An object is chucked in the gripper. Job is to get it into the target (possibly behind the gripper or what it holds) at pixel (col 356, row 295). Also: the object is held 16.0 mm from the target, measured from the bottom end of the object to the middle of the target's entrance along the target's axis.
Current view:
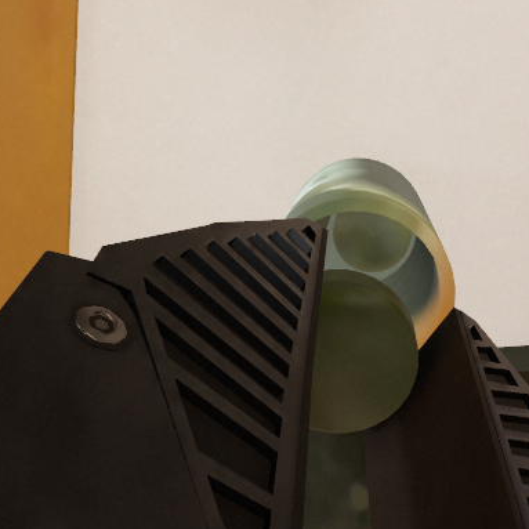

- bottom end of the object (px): (338, 342)
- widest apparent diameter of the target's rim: 173 px
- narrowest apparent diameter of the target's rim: 165 px
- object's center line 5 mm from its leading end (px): (337, 355)
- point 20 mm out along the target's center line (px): (355, 334)
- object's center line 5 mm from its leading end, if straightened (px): (337, 354)
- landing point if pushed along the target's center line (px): (341, 310)
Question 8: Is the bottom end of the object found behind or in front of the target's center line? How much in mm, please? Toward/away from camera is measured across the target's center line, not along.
behind, 3.1 mm
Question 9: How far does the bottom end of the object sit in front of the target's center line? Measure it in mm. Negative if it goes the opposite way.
-3.1
